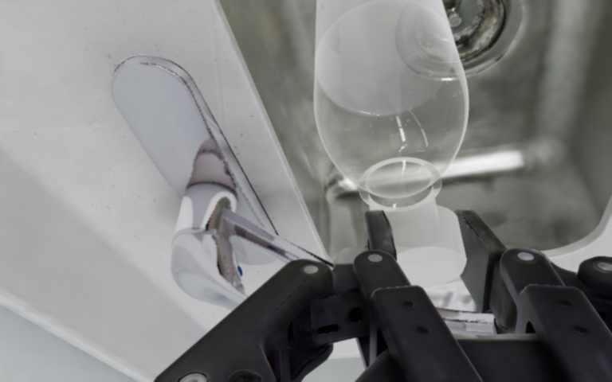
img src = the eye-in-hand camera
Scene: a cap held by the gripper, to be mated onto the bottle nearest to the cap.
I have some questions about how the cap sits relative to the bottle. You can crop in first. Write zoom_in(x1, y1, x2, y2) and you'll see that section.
zoom_in(300, 140, 490, 330)
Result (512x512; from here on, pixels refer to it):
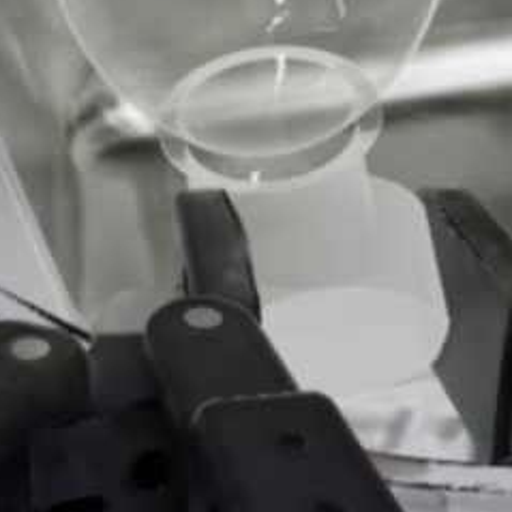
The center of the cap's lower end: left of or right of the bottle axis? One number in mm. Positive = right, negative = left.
+5
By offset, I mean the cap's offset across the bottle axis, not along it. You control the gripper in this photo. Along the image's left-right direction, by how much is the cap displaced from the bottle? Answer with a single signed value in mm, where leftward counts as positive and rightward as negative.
-5 mm
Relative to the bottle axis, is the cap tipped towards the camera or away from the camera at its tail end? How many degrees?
away, 1°
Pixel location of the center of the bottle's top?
(269,131)
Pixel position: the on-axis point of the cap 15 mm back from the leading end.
(331,330)
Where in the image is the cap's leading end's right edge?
(427,221)
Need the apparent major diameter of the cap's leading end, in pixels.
218 px
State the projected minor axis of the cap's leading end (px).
115 px
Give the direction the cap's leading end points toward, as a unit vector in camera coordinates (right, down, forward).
[0.03, -0.79, 0.61]
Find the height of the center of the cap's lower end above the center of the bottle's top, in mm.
20 mm
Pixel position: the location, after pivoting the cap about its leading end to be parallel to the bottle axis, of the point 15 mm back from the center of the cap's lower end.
(332,328)
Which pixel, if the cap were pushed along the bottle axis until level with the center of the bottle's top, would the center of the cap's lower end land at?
(300,124)
